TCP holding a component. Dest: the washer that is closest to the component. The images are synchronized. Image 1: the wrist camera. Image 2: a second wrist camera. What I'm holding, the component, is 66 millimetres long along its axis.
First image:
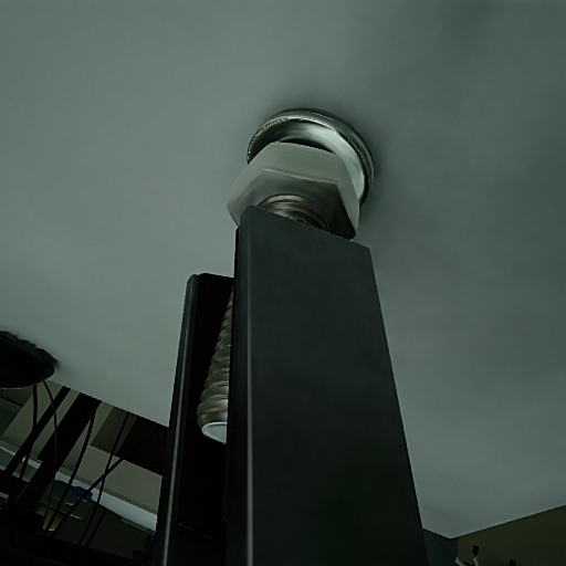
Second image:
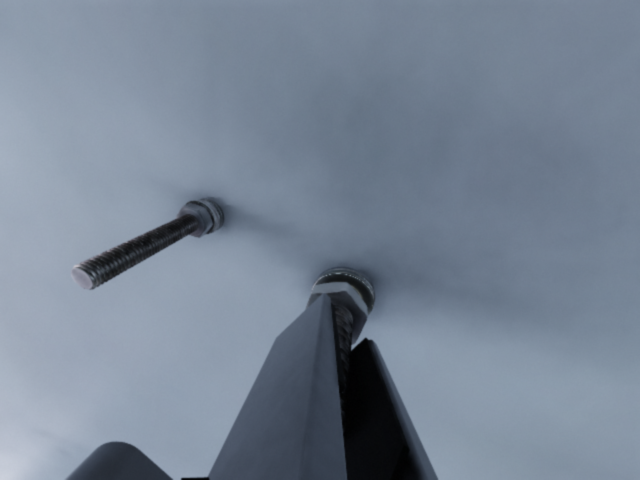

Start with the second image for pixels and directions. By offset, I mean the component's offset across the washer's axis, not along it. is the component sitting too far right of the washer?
no

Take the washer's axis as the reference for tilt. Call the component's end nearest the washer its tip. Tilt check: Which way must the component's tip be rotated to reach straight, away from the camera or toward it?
The tip must be rotated 10° toward the camera.

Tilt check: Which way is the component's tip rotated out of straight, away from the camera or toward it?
The tip is rotated 10° away from the camera.

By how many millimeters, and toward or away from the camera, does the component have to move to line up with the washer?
0.9 mm away from the camera.
